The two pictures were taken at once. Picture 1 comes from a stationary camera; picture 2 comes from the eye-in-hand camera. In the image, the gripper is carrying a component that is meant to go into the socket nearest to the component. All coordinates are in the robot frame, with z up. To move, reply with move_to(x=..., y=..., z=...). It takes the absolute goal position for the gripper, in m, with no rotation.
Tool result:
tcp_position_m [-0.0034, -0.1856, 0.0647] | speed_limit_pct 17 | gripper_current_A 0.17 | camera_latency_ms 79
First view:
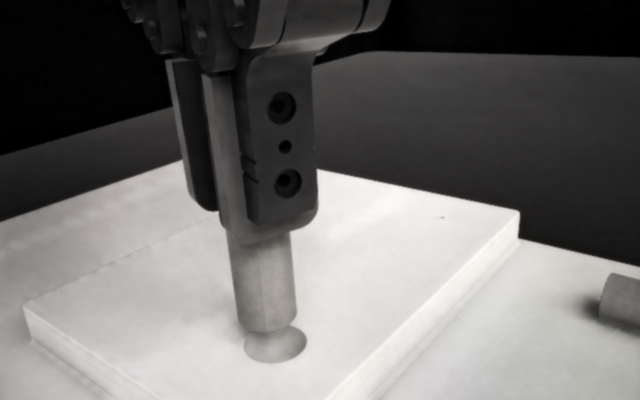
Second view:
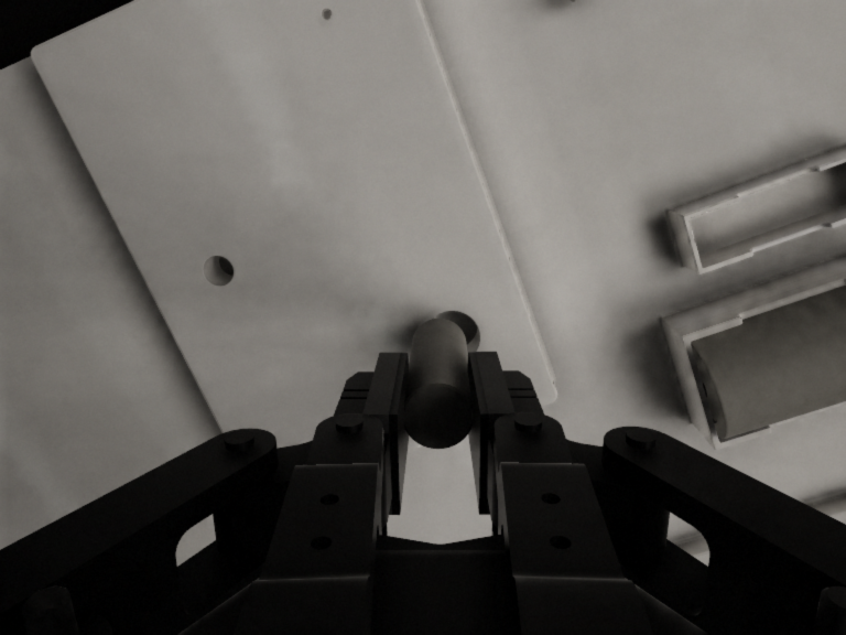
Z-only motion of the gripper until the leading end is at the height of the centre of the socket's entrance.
move_to(x=-0.0034, y=-0.1856, z=0.0583)
